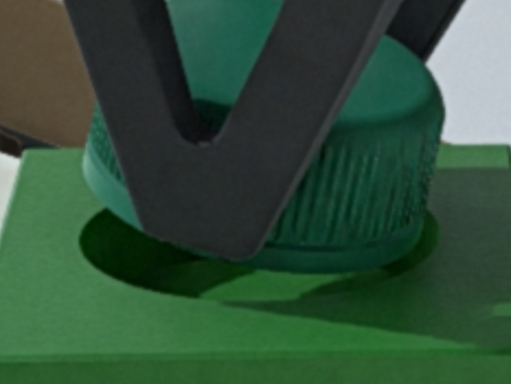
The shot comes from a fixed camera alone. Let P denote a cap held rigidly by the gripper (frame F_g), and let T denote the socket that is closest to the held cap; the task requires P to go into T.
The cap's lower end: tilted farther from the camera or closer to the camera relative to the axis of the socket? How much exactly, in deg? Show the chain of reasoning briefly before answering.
If it were straight, the cap would be seen about 70° from end-on
It's seen about 66° from end-on
Its top leans 70 - 66 = 4° closer to the camera, so its lower end points farther from the camera
So: 4° farther

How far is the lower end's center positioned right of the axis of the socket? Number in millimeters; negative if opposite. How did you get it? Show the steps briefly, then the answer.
Lower end at [253, 193], socket at [260, 234]
Gap along the axis ≈ 5.4 mm
Pushed straight in, it lands at [255, 233]
Its miss has a component of 5.5 px left
Scale that way ≈ 7.96 px/mm
Offset = 5.5 / 7.96 = 0.7 mm
So: -0.7

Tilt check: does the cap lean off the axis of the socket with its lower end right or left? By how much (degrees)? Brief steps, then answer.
Lower end at [253, 193]
10 mm back along its center line: [269, 121]
If it were straight, that would be at [251, 117]
The difference has a component of 17.5 px right
At about 8.09 px/mm, that's 17.5 / 8.09 = 2.2 mm
Its top leans asin(2.2 / 10) = 13° that way, so its lower end points left
So: 13° left
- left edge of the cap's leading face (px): [82, 163]
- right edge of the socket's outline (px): [440, 229]
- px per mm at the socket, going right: 8.0
